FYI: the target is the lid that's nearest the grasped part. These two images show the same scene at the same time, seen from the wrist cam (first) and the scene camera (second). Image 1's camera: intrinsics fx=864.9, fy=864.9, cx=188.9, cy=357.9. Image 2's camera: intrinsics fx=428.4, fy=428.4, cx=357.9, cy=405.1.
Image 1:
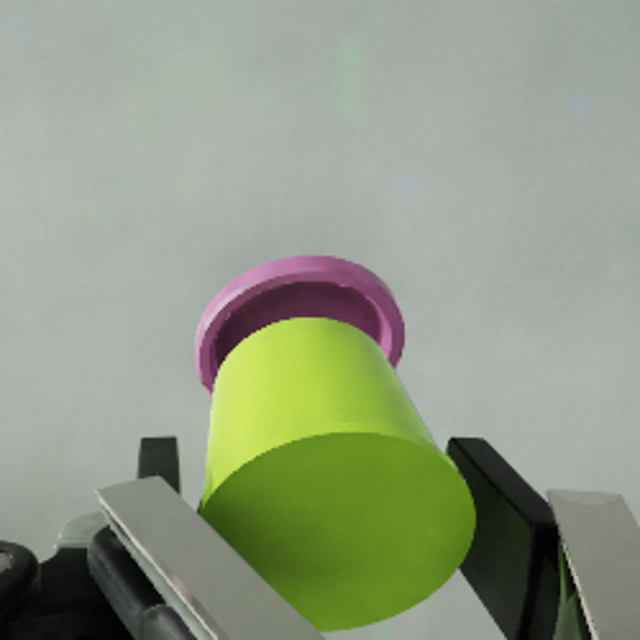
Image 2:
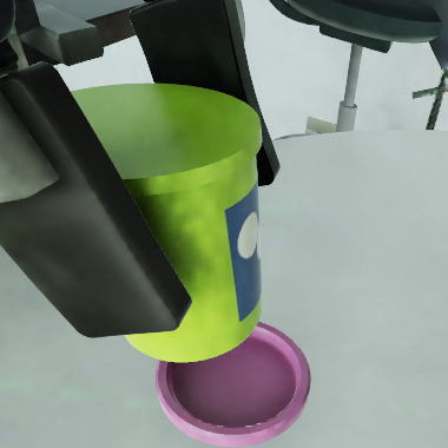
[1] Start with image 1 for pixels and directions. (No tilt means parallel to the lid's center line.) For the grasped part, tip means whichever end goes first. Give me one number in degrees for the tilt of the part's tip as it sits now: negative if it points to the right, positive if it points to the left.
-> +3°

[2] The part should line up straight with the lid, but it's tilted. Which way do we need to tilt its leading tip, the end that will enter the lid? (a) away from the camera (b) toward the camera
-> b

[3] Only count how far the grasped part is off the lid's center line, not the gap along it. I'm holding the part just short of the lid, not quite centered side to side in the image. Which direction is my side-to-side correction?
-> Rightward.

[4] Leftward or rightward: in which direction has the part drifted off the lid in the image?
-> Leftward

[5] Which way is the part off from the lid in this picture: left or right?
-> left

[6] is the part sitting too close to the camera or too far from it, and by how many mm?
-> too close to the camera, 9.3 mm

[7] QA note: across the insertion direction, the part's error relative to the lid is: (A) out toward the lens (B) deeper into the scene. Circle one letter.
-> A
